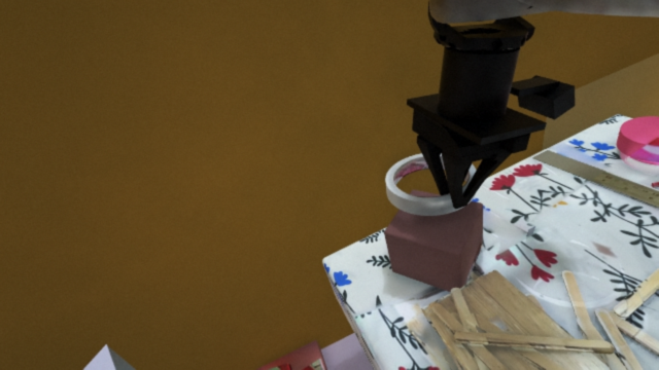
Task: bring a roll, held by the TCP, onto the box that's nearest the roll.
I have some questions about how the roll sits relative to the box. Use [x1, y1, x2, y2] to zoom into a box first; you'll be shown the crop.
[370, 130, 530, 290]
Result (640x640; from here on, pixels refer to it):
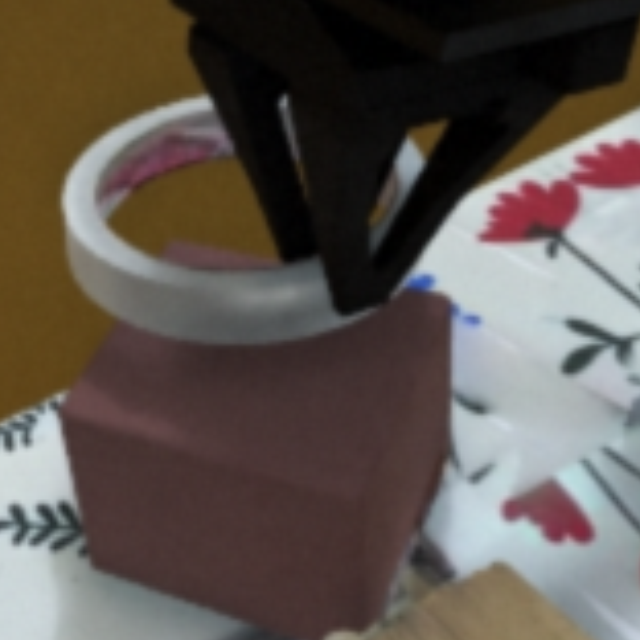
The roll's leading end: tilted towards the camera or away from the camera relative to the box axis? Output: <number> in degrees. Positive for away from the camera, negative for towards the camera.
-3
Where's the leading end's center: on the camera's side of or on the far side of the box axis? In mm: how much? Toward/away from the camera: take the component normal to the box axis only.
34 mm to the far side
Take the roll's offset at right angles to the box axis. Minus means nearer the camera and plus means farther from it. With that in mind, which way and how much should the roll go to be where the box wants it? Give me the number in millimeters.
-34 mm
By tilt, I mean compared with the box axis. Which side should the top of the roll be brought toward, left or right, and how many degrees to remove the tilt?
Left, 4°
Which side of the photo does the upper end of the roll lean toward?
The right.
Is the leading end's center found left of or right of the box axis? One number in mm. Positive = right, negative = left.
0
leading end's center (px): (241, 233)
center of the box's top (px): (253, 350)
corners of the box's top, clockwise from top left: (170, 236), (452, 291), (358, 496), (54, 409)
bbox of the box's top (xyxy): [54, 236, 452, 496]
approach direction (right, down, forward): [0.24, 0.77, 0.59]
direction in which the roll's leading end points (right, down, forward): [0.17, 0.81, 0.57]
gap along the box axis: 13 mm
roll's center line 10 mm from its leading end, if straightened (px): (238, 206)
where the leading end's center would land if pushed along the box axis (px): (244, 268)
